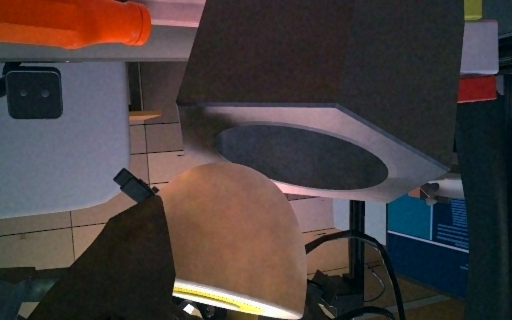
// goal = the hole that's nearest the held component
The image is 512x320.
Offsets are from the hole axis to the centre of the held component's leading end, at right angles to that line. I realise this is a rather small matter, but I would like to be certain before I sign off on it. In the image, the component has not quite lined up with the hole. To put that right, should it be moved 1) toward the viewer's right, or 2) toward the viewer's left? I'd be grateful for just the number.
1
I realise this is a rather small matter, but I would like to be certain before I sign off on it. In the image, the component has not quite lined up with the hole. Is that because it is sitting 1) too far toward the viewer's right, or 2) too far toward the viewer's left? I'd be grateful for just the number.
2
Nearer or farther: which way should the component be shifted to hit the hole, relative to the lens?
Nearer
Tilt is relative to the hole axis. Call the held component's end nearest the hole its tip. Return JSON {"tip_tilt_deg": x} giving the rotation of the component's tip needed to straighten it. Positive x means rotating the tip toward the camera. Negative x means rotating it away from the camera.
{"tip_tilt_deg": 4}
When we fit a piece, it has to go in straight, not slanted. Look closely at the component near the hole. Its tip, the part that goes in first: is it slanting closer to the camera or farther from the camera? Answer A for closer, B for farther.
B
